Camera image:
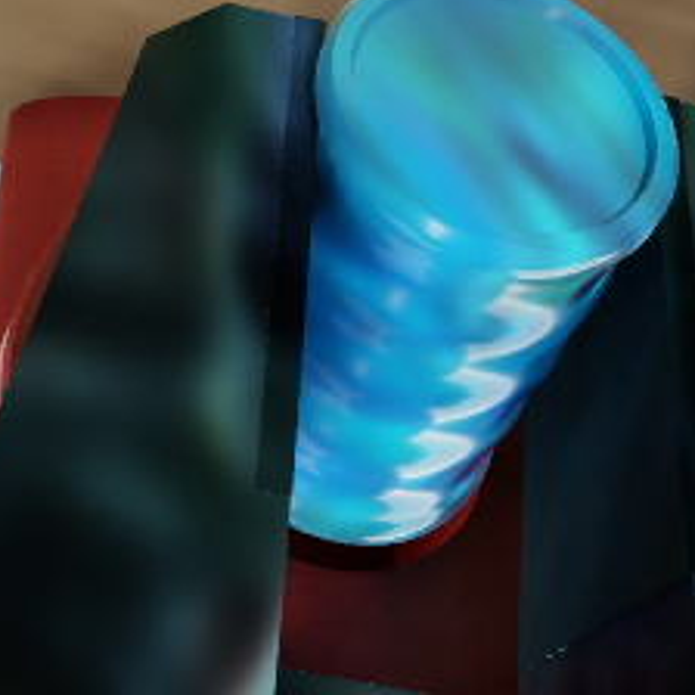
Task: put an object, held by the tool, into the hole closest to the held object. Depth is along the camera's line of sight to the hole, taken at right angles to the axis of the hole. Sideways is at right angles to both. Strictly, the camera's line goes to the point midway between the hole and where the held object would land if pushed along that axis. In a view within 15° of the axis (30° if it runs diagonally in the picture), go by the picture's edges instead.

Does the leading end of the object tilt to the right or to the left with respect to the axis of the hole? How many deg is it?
Right, 2°

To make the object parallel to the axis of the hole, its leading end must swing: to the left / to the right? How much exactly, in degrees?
Left, 2°

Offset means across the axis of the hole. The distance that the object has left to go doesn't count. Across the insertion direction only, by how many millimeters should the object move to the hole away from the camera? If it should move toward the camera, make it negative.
+2 mm

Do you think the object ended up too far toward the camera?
Yes

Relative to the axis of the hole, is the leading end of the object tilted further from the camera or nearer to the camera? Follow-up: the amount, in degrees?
0°
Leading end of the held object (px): (341, 401)
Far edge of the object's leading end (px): (405, 299)
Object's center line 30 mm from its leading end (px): (476, 151)
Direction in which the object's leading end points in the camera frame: [-0.23, 0.70, 0.67]
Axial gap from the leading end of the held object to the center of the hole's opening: 4 mm
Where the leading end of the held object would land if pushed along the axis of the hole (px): (323, 430)
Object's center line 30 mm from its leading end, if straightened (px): (492, 163)
